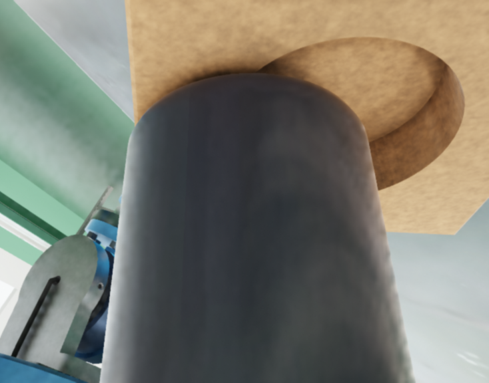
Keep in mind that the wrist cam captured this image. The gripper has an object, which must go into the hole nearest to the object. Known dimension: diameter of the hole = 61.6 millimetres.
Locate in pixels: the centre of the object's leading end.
[246, 147]
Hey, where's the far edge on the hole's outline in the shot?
[337, 199]
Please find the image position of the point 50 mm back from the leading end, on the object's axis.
[254, 342]
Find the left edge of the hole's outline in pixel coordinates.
[221, 146]
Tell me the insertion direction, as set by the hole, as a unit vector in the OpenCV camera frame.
[-0.01, -0.82, 0.57]
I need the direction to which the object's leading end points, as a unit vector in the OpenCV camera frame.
[-0.02, -0.87, 0.50]
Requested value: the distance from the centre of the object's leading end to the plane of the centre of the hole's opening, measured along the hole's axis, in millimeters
2.7 mm
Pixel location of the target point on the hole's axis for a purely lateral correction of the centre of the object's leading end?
[339, 141]
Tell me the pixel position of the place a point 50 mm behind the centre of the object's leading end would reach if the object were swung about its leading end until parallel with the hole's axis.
[252, 336]
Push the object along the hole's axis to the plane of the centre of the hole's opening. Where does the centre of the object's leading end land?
[246, 139]
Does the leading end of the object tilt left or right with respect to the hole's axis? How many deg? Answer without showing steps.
0°
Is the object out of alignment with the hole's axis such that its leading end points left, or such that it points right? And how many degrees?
0°
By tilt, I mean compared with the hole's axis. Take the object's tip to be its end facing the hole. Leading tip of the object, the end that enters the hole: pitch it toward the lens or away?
Away
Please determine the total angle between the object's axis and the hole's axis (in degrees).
5°
